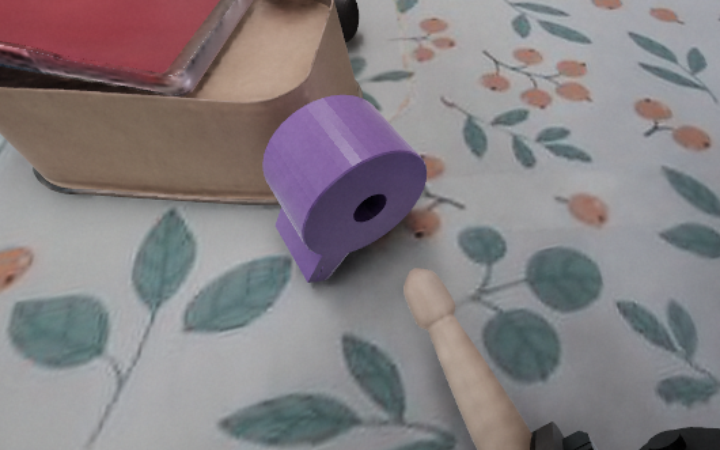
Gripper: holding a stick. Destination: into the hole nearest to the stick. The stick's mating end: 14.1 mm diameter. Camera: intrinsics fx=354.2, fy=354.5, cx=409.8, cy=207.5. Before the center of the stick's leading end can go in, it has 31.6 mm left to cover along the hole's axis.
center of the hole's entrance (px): [370, 208]
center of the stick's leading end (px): [413, 270]
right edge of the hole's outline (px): [386, 196]
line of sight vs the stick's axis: 75°
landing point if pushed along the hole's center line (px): [364, 205]
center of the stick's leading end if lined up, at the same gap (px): [418, 271]
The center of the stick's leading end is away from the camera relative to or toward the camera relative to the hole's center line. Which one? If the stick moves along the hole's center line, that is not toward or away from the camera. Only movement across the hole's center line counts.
toward
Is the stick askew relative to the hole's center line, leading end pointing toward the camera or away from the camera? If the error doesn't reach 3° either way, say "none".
none
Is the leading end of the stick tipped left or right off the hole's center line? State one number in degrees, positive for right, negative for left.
+8
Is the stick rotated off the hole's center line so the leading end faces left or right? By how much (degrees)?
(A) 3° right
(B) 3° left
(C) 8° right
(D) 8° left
C
